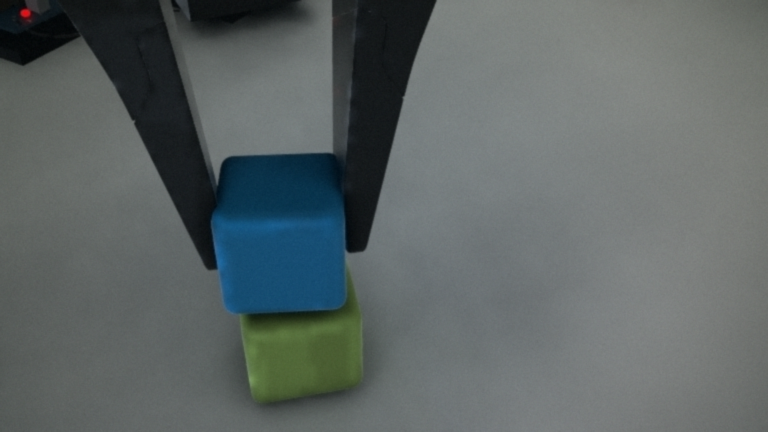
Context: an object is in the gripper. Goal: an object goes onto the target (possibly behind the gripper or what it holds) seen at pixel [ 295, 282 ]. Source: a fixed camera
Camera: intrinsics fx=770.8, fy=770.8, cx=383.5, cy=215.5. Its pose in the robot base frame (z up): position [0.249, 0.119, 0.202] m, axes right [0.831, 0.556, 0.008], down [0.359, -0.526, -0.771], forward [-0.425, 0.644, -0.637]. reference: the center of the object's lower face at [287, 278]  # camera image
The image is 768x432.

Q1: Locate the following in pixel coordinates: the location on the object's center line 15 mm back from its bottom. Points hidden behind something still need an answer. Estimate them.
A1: [282, 225]

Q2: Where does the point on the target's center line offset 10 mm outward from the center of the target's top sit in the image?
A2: [292, 250]

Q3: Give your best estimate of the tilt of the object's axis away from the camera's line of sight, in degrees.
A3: 50 degrees

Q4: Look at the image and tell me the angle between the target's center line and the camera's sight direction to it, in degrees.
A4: 46 degrees

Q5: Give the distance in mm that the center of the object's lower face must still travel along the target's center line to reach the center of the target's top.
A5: 1 mm

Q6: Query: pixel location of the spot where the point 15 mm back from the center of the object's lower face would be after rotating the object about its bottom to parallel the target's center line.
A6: [282, 228]

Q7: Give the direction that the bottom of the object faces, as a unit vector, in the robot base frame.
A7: [0.04, -0.05, -1.00]

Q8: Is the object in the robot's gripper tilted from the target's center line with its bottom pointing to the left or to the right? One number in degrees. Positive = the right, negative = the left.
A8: -1

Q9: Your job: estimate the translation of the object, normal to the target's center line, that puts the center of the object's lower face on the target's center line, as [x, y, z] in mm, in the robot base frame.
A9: [1.7, 0.8, 0.0]

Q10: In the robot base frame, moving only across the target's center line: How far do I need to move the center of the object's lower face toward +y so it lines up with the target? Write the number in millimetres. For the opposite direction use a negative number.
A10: 1

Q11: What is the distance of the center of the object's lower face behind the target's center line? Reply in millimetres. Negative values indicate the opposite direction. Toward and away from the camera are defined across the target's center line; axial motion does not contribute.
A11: 1

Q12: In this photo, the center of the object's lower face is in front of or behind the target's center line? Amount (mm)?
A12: behind, 1 mm

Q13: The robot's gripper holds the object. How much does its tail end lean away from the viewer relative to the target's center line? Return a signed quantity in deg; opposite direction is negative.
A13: 4

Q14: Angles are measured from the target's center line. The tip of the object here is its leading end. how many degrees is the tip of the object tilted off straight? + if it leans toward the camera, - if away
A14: +4°

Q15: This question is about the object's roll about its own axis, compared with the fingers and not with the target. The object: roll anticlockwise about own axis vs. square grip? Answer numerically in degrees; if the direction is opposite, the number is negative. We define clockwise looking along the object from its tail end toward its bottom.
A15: -7

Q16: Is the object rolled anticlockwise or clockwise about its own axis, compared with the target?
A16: clockwise

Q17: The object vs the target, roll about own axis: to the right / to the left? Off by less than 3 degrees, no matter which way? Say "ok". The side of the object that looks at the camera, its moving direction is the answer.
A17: left

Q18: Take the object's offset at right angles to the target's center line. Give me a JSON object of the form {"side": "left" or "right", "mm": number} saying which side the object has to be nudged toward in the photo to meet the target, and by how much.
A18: {"side": "right", "mm": 2}

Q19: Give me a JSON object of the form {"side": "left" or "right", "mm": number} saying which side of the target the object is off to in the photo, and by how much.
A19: {"side": "left", "mm": 2}
